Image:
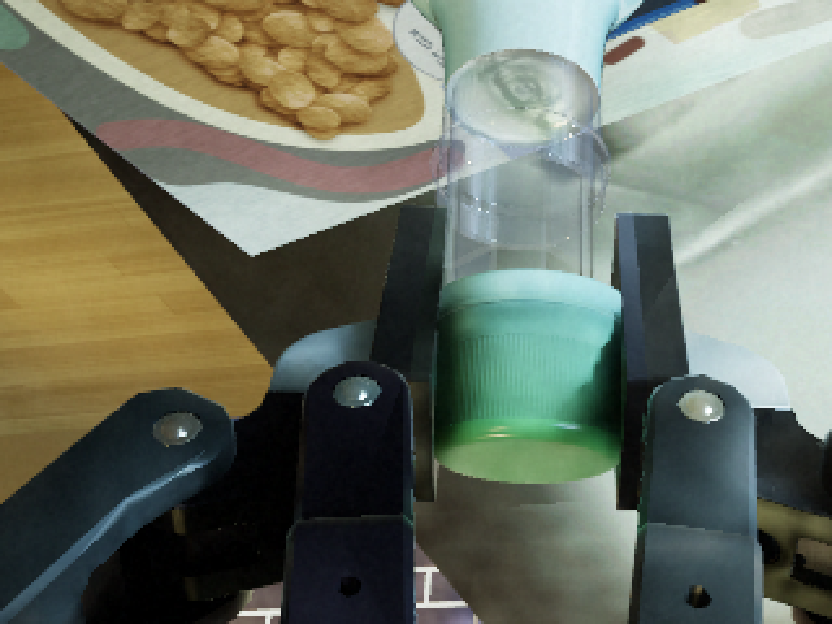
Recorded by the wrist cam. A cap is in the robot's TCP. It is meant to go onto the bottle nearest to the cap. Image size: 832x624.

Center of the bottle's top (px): (517, 285)
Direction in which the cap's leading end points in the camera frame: [0.03, -0.89, 0.45]
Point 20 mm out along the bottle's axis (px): (513, 425)
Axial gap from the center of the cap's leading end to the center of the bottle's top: 3 mm
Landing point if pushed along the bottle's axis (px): (531, 288)
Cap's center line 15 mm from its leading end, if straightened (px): (528, 410)

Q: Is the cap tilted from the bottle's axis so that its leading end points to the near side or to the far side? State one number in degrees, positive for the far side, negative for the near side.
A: -10

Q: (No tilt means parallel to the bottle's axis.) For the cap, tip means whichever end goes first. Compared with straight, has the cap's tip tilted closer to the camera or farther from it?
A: Closer to the camera.

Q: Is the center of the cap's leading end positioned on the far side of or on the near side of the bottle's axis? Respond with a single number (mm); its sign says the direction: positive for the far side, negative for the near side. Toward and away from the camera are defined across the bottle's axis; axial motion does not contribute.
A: 1
